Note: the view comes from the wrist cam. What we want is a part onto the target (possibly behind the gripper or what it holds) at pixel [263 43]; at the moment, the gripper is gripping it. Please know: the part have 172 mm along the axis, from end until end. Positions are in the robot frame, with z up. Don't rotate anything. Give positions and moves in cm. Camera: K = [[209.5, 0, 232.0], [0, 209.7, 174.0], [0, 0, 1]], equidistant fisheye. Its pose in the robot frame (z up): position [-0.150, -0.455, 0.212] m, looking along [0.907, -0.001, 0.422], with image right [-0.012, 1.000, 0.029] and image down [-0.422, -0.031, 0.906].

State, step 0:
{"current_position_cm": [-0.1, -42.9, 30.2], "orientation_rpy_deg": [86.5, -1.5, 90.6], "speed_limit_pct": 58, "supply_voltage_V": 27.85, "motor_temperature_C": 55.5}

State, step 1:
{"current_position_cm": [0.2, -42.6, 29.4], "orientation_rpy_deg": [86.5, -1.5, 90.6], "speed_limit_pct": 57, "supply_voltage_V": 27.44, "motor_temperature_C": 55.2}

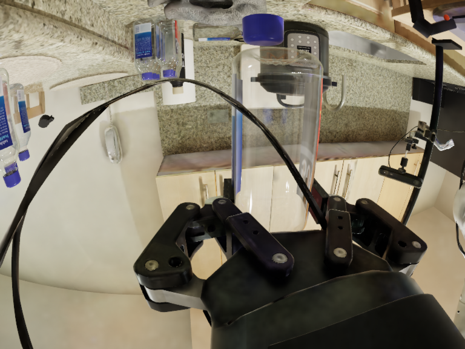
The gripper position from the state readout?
[0.2, -42.6, 29.4]

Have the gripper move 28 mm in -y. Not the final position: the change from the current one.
[0.0, -2.8, 0.0]

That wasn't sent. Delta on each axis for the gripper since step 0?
[0.3, 0.3, -0.8]
